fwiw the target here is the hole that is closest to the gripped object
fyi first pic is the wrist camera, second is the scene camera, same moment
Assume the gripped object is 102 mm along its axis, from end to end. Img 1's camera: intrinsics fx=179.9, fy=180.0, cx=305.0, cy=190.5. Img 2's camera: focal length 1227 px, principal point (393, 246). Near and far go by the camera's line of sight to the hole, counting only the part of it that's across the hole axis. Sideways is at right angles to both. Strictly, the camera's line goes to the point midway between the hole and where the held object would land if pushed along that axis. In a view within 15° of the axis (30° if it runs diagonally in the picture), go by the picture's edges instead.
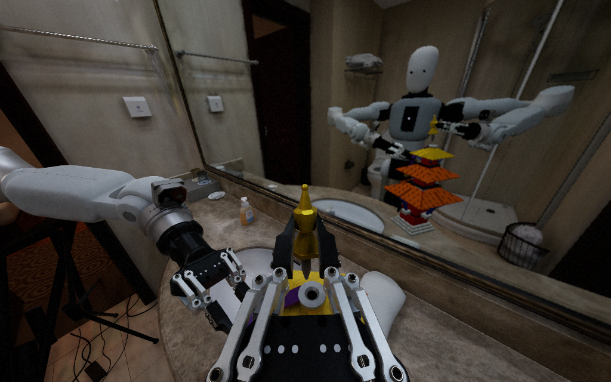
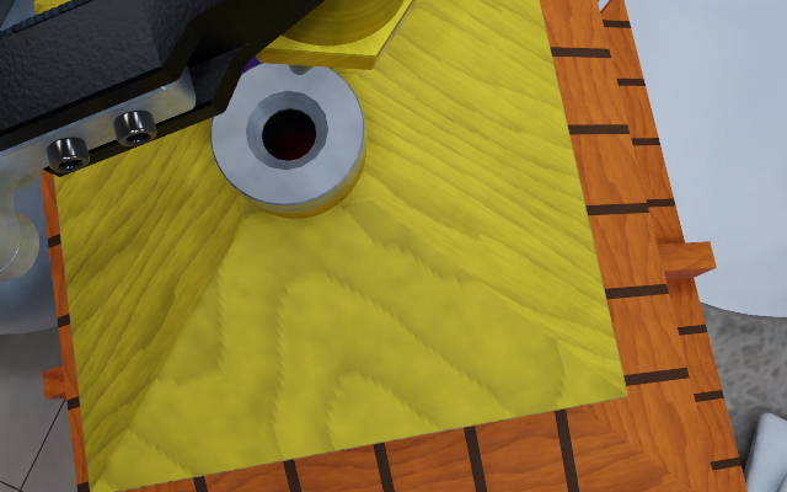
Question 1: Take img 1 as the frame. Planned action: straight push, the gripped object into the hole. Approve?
Not yet. Swing the gripped object's upper end 13° toward the viewer, pivoting on its leading end. Move the gripped object 5.2 mm to the right and 6.4 mm toward the viewer. Then push it straight in.
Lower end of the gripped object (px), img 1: (306, 278)
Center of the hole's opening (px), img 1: (311, 293)
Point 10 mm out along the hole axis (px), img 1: (311, 287)
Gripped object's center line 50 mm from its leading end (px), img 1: (305, 235)
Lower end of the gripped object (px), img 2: (299, 65)
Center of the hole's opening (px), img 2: (286, 130)
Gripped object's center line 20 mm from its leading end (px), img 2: (309, 16)
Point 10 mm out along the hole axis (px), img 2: (278, 112)
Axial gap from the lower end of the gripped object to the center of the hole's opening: 15.5 mm
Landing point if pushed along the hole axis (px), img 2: (310, 95)
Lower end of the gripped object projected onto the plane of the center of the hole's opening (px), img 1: (306, 288)
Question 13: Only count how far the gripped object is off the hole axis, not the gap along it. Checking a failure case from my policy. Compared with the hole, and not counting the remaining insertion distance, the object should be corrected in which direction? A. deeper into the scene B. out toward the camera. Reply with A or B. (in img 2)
B
